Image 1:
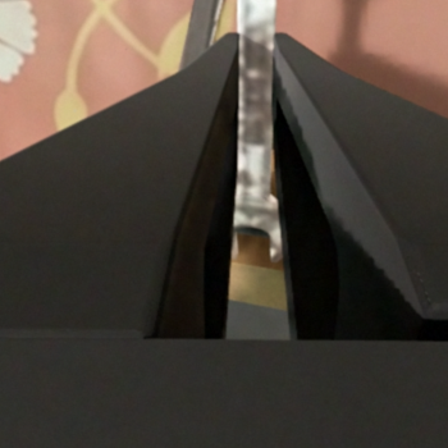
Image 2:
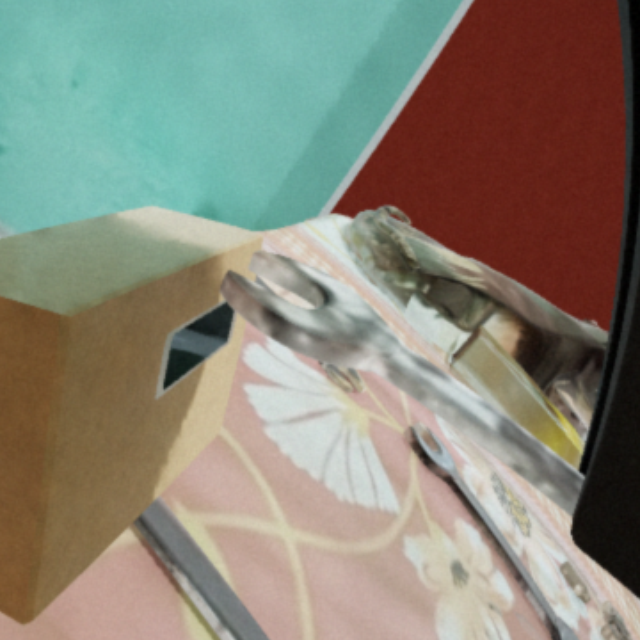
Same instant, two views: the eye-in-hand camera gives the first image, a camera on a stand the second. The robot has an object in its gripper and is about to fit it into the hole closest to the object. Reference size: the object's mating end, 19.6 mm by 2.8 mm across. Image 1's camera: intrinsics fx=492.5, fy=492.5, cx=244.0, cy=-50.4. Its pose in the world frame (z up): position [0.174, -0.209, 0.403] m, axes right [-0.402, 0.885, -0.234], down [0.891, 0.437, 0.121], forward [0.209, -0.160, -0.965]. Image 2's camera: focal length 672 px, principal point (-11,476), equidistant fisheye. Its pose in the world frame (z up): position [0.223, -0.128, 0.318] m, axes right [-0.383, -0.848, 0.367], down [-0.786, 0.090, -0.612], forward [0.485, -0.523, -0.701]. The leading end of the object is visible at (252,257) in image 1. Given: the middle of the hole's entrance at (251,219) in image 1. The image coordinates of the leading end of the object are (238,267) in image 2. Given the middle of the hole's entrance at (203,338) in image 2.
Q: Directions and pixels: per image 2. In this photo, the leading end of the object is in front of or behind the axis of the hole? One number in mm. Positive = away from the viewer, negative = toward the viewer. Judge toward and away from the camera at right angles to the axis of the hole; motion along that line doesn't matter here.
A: -6.2
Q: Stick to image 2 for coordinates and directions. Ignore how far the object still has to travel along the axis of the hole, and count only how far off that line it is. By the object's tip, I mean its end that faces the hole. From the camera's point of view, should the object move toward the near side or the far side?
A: Toward the far side.
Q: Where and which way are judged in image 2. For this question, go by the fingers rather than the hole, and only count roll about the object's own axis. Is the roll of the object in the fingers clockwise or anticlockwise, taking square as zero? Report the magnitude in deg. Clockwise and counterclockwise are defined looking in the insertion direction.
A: Clockwise, 6°
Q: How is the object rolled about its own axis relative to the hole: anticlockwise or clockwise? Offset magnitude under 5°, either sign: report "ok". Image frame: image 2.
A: Anticlockwise
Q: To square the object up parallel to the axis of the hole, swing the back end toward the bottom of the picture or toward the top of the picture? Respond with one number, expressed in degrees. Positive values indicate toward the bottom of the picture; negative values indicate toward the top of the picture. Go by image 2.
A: -12
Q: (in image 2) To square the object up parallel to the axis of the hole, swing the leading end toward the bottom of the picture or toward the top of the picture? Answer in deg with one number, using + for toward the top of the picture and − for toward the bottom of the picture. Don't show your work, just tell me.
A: -12
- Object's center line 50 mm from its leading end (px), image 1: (257,87)
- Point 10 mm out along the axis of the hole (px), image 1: (247,197)
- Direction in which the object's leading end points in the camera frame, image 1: [-0.02, 0.94, 0.34]
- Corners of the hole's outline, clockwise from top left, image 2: (172,334), (237,295), (227,341), (161,391)
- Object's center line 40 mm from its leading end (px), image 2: (524,453)
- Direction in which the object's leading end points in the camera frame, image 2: [-0.72, -0.56, 0.41]
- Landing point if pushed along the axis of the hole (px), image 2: (211,259)
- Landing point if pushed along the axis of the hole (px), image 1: (253,264)
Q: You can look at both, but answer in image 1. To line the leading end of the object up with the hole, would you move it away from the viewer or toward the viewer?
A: Away
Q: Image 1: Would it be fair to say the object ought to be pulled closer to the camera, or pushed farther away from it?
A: pushed
